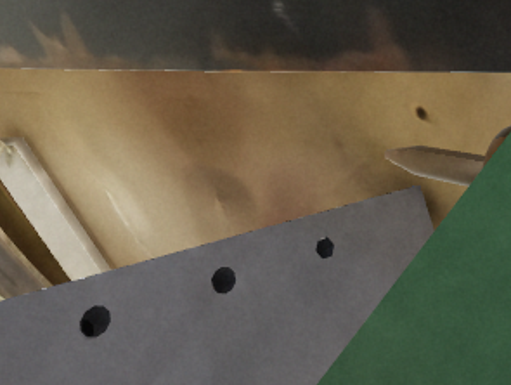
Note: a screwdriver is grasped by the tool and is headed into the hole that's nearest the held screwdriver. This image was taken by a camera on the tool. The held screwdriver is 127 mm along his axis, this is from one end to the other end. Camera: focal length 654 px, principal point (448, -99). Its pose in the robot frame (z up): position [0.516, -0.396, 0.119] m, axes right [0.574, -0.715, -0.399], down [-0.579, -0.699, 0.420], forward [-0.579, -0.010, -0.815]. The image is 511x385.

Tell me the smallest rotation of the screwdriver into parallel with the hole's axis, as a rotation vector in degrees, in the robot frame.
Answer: [0, 16, 19]
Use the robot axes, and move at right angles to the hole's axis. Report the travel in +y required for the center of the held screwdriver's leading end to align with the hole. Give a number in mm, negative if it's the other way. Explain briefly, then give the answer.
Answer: Move right ≈ 0.2 mm, along [0.00, -0.87, -0.49]
Move down in the image ≈ 4.2 mm, along [0.00, -0.49, 0.87]
y: 0.2 × -0.87 + 4.2 × -0.49 = -2.2 mm
=> -2.2
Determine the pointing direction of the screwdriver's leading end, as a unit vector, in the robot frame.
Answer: [-0.90, 0.32, -0.28]
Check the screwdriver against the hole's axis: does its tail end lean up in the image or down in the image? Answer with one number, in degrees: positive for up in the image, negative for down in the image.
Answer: -24
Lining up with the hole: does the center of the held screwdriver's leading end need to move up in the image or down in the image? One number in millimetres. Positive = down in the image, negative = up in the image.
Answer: 4.2
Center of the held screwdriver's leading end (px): (388, 154)
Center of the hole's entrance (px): (223, 280)
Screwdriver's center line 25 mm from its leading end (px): (463, 168)
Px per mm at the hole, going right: 3.3
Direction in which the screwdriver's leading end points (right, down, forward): [-0.64, 0.18, 0.75]
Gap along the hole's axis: 93.5 mm
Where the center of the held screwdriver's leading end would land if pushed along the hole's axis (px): (226, 264)
